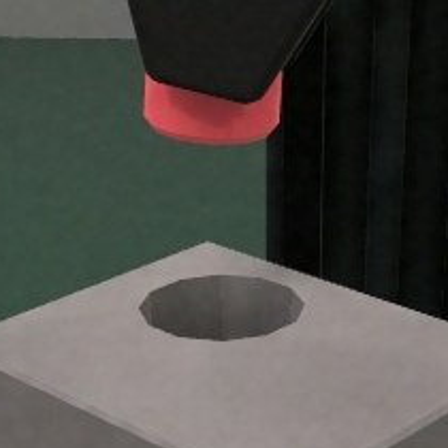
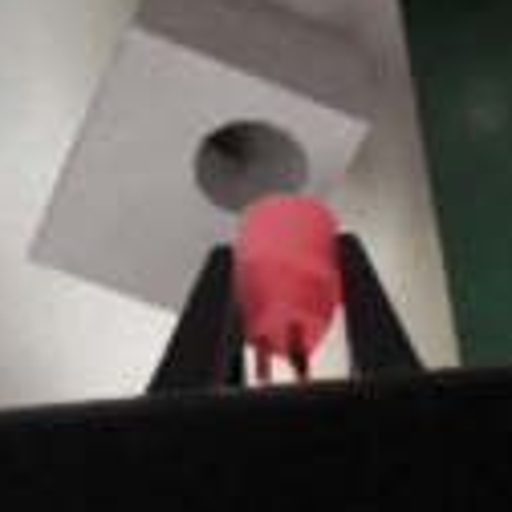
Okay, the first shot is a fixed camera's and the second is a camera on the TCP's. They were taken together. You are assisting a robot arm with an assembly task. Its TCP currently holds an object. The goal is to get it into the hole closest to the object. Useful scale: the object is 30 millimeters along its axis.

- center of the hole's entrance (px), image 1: (221, 306)
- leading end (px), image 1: (211, 126)
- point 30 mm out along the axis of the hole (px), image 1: (217, 81)
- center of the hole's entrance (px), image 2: (250, 169)
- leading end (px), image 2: (286, 230)
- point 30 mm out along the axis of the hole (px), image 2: (241, 279)
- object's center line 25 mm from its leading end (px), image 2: (288, 353)
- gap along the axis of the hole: 0.0221 m
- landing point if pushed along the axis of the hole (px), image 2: (288, 154)
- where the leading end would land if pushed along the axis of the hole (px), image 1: (214, 283)

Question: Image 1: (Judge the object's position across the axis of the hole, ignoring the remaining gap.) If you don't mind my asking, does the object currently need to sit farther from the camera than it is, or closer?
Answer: closer

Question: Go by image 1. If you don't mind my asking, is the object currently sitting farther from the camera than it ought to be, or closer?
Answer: farther

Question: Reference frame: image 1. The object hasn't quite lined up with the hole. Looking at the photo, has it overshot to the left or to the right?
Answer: It has overshot to the left.

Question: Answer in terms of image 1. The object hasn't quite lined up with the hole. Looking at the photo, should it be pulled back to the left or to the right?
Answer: It should be pulled back to the right.

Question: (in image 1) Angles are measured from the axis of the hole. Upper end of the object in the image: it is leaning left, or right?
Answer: right

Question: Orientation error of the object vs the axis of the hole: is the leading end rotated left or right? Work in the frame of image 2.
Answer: left

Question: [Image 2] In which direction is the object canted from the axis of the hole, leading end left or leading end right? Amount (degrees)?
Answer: left, 1.9°
